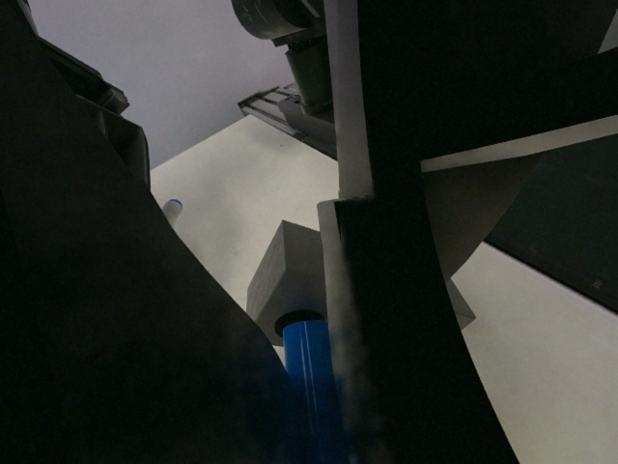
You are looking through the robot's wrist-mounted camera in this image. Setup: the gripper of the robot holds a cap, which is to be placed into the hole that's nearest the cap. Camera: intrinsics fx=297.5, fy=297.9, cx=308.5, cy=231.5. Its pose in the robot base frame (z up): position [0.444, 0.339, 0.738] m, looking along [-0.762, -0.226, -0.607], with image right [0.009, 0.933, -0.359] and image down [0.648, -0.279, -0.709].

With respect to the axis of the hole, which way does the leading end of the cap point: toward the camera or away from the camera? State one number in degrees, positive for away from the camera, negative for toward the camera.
-18
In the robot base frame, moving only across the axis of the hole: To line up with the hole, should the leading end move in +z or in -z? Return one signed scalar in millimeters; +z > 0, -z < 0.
-2.2
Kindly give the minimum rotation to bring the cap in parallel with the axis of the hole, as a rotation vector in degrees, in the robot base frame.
[2, -17, 6]
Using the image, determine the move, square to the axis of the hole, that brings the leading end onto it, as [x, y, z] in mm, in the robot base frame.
[0.3, -2.4, -2.2]
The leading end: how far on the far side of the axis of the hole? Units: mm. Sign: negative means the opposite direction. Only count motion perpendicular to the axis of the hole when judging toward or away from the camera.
-2.8
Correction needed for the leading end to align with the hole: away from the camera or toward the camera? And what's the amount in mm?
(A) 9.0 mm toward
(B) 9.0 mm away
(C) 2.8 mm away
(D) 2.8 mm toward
C
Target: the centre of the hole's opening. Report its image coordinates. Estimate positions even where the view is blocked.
(300,326)
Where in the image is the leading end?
(305,326)
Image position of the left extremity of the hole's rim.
(274,329)
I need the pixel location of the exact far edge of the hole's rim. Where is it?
(302,340)
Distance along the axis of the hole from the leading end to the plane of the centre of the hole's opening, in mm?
2.4 mm
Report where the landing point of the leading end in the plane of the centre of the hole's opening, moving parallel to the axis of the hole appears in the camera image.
(304,320)
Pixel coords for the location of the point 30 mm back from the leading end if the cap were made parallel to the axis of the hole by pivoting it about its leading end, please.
(318,439)
